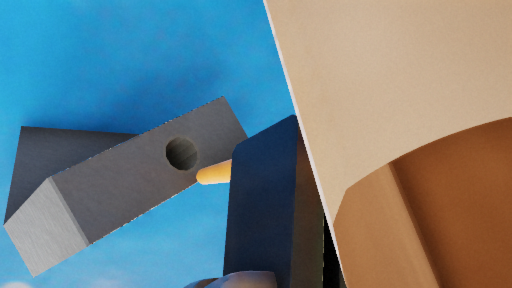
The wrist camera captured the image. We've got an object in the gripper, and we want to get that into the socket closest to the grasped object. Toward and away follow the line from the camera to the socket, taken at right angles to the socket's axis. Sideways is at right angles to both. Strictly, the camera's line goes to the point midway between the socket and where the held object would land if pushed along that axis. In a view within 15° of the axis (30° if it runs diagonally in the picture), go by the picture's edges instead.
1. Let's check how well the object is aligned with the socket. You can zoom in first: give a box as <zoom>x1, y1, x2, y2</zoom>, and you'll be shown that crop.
<zoom>130, 100, 280, 250</zoom>
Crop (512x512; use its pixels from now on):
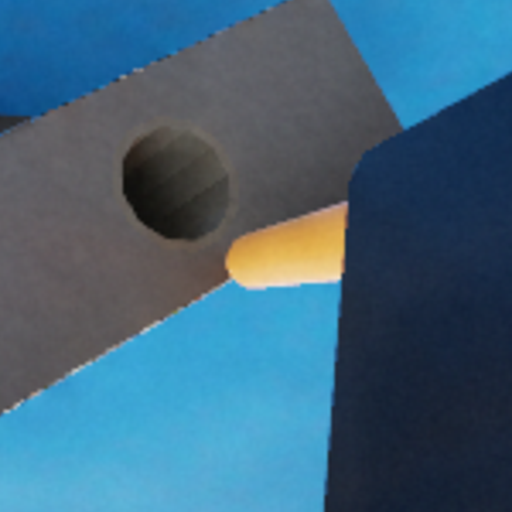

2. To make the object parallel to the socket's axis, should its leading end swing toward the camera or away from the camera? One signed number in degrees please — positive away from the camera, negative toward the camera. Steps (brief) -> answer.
Leading end at [246, 262]
10 mm back along its center line: [315, 247]
If it were straight, that would be at [313, 223]
The difference has a component of 10.0 px toward the camera
At about 11.8 px/mm, that's 10.0 / 11.8 = 0.8 mm
Its rear end leans asin(0.8 / 10) = 5° that way, so its leading end points away from the camera
Final answer: -5

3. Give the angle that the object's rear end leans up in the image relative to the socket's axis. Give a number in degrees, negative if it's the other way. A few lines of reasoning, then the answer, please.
Leading end at [246, 262]
10 mm back along its center line: [315, 247]
If it were straight, that would be at [313, 223]
The difference has a component of 21.7 px down in the image
At about 14.32 px/mm, that's 21.7 / 14.32 = 1.5 mm
Its rear end leans asin(1.5 / 10) = 9° that way, so its leading end points up in the image
Final answer: -9

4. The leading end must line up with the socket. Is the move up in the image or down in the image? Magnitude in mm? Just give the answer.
7.7 mm up

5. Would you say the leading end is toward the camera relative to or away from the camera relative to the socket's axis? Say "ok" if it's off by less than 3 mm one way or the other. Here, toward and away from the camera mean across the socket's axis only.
ok

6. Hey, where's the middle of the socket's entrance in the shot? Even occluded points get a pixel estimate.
[176, 183]

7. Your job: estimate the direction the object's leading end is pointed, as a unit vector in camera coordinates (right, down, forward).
[-0.56, 0.15, 0.81]

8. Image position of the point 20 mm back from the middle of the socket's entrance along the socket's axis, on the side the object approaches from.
[311, 90]

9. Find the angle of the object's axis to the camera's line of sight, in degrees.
30

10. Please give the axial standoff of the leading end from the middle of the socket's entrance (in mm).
0.9

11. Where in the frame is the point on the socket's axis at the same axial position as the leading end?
[182, 179]

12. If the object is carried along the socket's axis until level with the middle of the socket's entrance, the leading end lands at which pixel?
[240, 265]
